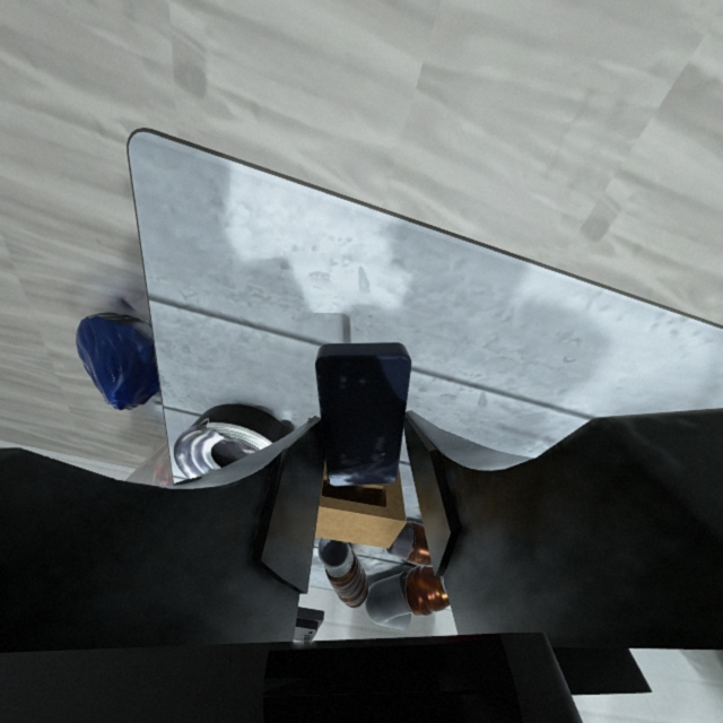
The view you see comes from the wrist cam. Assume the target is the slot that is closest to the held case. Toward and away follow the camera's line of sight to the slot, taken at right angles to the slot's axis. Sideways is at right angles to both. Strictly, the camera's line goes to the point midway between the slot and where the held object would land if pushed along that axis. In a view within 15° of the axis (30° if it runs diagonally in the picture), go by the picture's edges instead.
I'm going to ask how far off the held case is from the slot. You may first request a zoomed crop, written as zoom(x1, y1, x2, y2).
zoom(290, 290, 510, 510)
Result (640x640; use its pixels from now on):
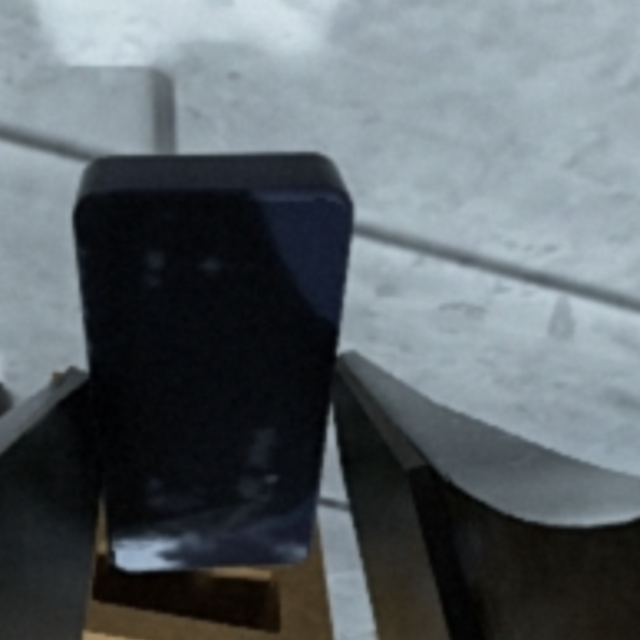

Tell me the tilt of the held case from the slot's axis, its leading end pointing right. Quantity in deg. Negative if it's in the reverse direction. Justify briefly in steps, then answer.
Leading end at (209,542)
50 mm back along its center line: (211,359)
If it were straight, that would be at (288,365)
The difference has a component of 71.9 px left
At about 5.86 px/mm, that's 71.9 / 5.86 = 12.3 mm
Its back end leans asin(12.3 / 50) = 14° that way, so its leading end points right
So: 14

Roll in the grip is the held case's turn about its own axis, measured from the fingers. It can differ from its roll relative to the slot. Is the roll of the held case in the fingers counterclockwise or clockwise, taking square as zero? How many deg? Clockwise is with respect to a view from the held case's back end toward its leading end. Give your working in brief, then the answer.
Across its leading end, its midline runs from (117,545) to (300,538)
Square in the fingers, that would run from (118,542) to (300,541)
So it's rolled about 2° counterclockwise
So: counterclockwise, 2°

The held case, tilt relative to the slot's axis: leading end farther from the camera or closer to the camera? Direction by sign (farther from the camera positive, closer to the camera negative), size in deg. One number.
6

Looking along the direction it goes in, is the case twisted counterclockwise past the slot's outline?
Yes.

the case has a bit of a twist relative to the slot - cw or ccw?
ccw
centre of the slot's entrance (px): (188,586)
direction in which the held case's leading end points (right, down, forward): [0.00, 0.86, 0.51]
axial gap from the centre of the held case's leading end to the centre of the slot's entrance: 15.5 mm
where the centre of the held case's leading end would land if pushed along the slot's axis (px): (190,585)
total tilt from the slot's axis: 15°
